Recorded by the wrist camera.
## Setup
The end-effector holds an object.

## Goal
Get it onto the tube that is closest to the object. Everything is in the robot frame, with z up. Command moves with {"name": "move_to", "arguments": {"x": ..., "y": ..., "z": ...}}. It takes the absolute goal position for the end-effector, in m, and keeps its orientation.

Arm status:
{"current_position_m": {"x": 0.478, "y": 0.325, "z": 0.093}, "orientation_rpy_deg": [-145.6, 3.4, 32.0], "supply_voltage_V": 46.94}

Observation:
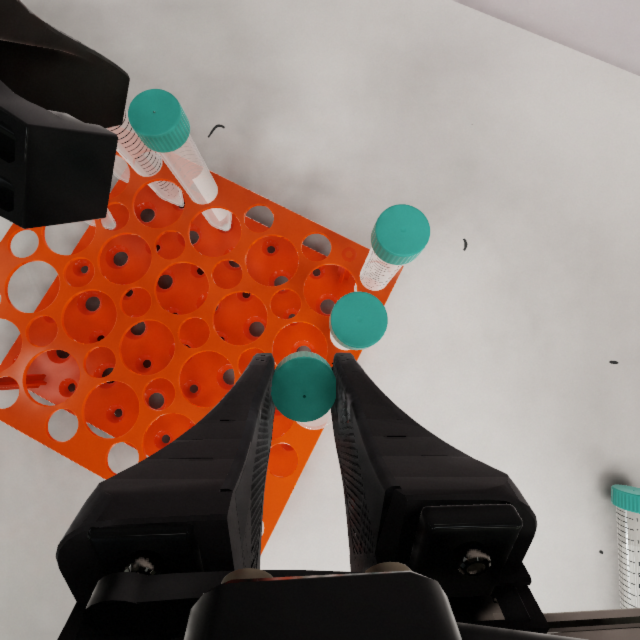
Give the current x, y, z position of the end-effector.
{"x": 0.478, "y": 0.325, "z": 0.093}
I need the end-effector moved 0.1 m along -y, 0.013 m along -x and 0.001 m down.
{"name": "move_to", "arguments": {"x": 0.465, "y": 0.225, "z": 0.092}}
